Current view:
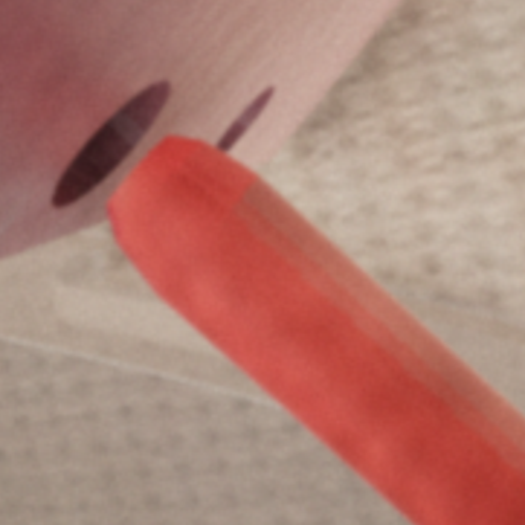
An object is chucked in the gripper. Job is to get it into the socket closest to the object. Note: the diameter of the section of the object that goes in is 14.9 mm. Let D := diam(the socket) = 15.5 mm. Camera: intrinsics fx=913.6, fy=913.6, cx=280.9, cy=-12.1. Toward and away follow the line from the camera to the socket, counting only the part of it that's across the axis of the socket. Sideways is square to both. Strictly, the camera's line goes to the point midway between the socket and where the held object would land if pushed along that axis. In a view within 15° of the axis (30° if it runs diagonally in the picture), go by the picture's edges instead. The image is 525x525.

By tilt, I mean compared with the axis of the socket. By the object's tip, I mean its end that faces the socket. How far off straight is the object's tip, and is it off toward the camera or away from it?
7°, toward the camera
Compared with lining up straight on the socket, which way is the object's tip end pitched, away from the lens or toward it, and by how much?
Toward the lens, 7°
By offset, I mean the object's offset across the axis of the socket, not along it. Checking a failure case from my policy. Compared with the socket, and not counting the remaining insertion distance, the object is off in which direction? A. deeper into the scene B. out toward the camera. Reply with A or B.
A
